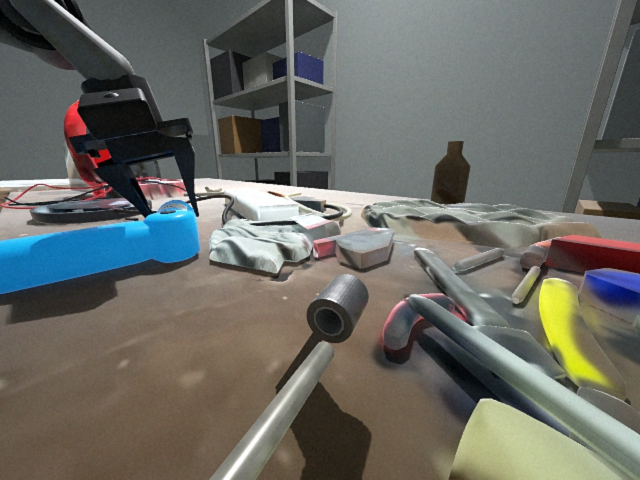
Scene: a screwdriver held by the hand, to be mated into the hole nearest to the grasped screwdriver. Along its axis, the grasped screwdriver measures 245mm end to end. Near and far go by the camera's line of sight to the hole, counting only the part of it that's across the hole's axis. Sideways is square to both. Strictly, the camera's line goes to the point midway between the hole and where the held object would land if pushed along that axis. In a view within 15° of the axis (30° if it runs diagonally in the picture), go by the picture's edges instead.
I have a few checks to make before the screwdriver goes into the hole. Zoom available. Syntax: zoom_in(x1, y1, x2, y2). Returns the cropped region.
zoom_in(240, 260, 460, 480)
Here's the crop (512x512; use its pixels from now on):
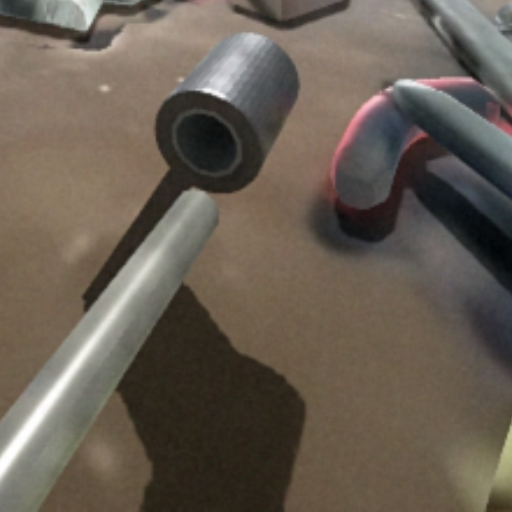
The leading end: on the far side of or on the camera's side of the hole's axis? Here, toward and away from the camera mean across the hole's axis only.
camera's side
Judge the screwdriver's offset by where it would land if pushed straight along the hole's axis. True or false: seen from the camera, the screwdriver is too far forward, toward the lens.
True
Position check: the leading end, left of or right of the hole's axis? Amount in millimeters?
4 mm right
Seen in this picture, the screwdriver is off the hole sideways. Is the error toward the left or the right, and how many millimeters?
Toward the right, 4 mm
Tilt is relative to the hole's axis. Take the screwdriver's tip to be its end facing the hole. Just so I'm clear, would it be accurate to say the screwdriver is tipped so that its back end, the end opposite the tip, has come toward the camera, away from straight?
Yes
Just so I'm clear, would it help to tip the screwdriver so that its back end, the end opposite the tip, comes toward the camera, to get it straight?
No
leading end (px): [198, 211]
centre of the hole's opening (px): [205, 143]
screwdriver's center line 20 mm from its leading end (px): [101, 346]
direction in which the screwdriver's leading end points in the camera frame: [0.40, -0.15, 0.90]
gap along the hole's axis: 14 mm
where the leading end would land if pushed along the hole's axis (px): [240, 142]
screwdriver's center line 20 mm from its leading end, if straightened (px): [100, 371]
